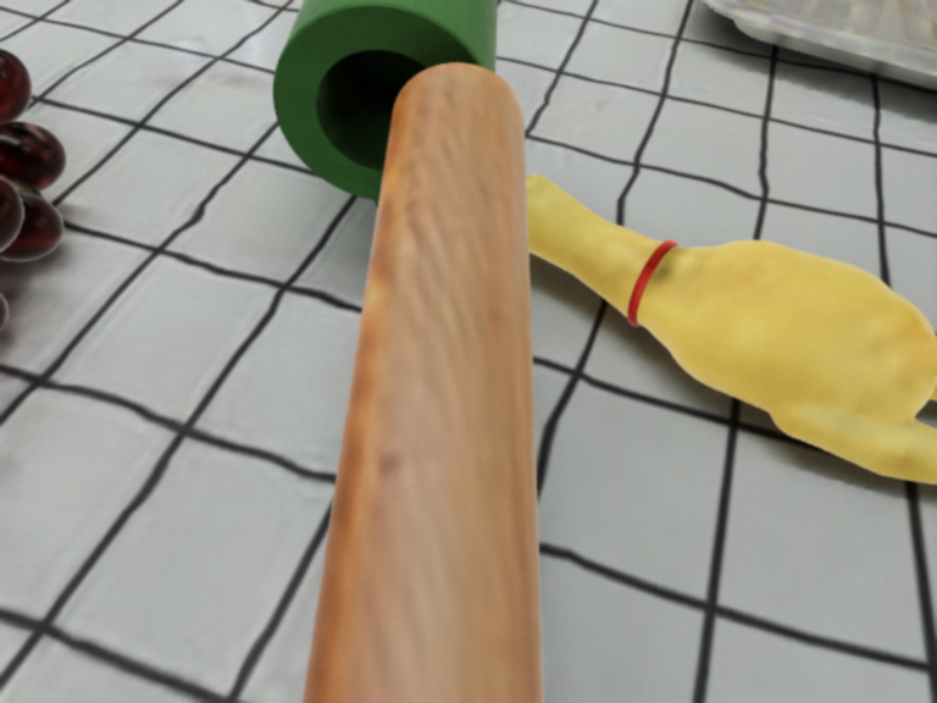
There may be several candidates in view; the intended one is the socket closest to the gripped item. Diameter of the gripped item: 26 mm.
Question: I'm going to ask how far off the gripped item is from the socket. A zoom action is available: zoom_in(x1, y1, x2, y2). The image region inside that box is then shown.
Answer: zoom_in(160, 0, 740, 580)
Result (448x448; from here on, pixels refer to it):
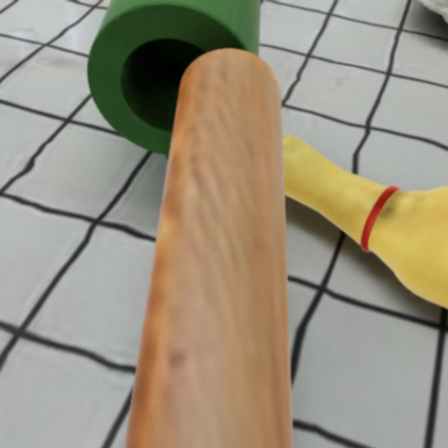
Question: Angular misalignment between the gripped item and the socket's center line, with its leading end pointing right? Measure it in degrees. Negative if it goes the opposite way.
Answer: -1.2
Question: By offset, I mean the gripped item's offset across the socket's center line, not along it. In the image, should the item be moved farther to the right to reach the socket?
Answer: No
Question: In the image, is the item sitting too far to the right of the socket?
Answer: Yes
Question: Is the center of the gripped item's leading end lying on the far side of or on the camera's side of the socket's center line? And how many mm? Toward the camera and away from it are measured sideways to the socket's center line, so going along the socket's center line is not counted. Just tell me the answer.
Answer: 10.5 mm to the camera's side
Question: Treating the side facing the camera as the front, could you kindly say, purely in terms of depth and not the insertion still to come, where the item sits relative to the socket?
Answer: In front of it
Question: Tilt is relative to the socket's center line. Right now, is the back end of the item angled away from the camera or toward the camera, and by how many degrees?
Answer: Away from the camera, 1.5 degrees
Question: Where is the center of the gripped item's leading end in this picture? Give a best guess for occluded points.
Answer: [230, 93]
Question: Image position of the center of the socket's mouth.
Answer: [172, 88]
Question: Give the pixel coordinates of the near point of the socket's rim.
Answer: [178, 39]
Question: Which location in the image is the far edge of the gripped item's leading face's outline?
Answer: [222, 134]
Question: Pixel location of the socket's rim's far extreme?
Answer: [167, 131]
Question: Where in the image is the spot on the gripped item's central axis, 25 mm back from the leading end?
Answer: [226, 156]
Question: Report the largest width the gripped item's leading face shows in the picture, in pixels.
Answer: 101
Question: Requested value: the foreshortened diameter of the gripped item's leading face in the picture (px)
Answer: 89
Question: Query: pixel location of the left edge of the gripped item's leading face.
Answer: [179, 84]
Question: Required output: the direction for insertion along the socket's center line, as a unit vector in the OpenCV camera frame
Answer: [0.04, -0.75, 0.66]
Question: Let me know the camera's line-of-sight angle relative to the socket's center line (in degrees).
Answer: 32.3
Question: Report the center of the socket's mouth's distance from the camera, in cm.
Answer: 17.3 cm
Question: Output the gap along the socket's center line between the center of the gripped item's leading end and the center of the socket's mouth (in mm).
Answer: 14.0
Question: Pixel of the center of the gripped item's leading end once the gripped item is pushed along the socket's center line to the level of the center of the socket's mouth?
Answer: [232, 65]
